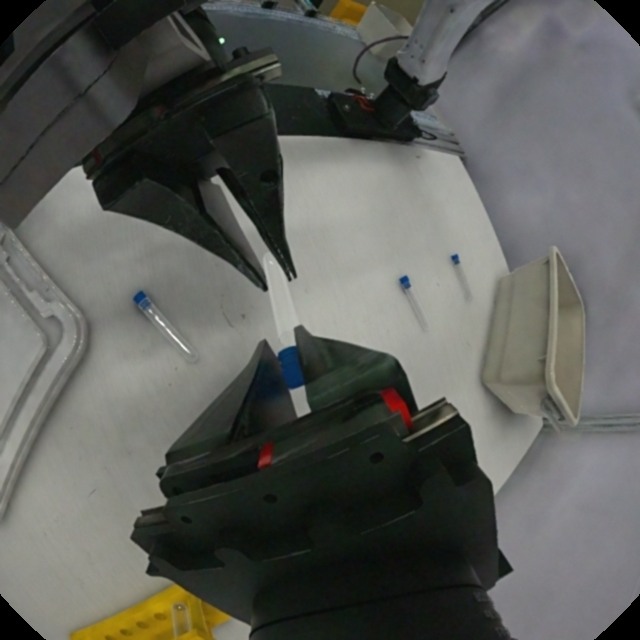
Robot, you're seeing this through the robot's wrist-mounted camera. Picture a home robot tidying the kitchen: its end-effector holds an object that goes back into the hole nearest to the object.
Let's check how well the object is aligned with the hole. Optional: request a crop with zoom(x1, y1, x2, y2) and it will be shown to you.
zoom(230, 270, 360, 400)
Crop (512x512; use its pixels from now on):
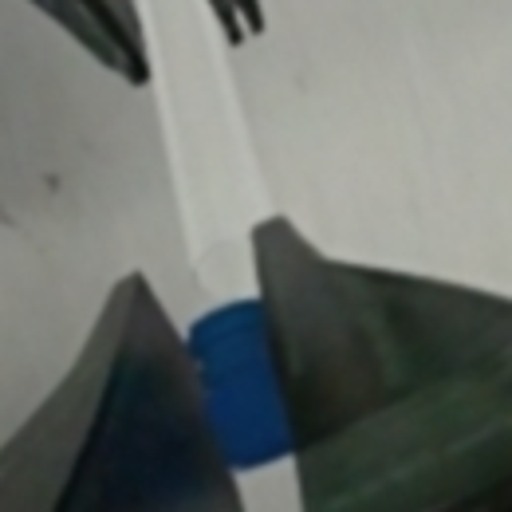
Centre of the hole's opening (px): (240, 269)
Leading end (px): (225, 316)
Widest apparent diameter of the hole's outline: 90 px
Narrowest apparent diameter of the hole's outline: 58 px
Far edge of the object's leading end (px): (226, 328)
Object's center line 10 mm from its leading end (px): (259, 396)
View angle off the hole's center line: 50°
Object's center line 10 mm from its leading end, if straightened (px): (243, 386)
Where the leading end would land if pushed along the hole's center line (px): (207, 240)
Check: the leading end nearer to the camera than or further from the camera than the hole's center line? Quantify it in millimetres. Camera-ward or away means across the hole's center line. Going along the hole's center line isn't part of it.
7.0 mm nearer
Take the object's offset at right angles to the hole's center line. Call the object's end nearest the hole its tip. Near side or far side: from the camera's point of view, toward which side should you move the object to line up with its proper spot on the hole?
Far side
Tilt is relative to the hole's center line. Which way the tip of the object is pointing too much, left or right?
It points too much to the left.
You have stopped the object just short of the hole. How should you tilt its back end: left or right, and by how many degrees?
Left, 8°
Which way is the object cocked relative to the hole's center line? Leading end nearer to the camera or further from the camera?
Nearer
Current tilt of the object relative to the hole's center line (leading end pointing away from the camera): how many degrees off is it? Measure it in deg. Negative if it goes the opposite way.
-23
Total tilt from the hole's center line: 24°
